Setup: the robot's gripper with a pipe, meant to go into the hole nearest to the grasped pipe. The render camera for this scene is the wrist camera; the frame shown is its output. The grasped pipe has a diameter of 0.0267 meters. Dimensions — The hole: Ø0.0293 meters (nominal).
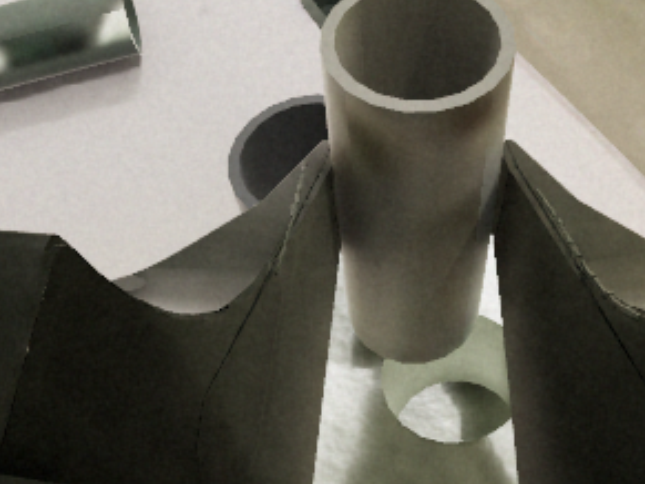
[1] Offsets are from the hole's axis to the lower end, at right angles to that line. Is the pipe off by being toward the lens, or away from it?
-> Away from the lens, 14.6 mm.
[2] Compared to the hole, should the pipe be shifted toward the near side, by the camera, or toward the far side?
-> Toward the near side, 14.6 mm.
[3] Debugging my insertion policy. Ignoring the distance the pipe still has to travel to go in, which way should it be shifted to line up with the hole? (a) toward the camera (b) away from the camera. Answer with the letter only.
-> a
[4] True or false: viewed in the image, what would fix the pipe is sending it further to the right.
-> True
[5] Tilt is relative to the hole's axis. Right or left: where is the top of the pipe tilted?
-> right
